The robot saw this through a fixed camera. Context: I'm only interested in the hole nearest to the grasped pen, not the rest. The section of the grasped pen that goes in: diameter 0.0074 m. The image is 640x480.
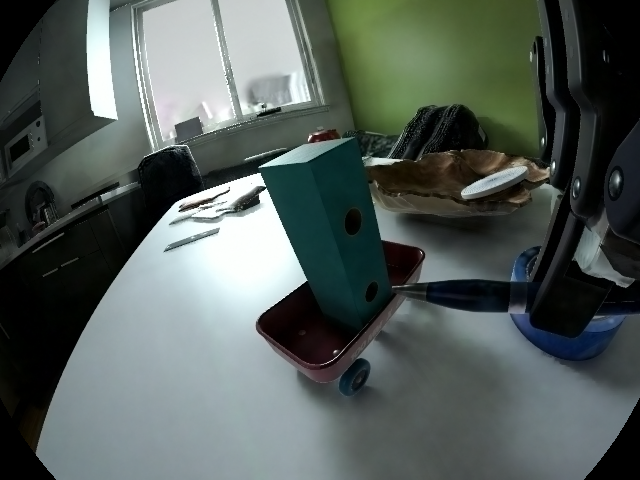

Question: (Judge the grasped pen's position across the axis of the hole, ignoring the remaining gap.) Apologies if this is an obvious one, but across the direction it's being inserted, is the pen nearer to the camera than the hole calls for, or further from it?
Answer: nearer

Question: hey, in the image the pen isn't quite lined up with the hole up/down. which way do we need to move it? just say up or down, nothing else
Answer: down

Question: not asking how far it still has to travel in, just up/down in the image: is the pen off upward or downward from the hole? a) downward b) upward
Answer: b

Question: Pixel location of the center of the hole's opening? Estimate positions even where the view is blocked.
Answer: [371, 291]

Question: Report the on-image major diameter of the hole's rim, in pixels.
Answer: 22

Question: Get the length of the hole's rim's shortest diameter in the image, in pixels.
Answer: 11

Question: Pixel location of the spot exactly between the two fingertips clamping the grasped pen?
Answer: [550, 314]

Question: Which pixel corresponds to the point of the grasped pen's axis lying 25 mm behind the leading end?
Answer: [454, 294]

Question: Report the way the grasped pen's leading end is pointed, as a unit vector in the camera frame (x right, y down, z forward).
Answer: [-0.76, 0.01, 0.66]

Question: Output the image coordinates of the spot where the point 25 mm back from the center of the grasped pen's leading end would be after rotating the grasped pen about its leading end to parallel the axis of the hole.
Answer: [451, 307]

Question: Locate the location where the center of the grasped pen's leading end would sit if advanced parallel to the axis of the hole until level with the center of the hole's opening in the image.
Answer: [370, 281]
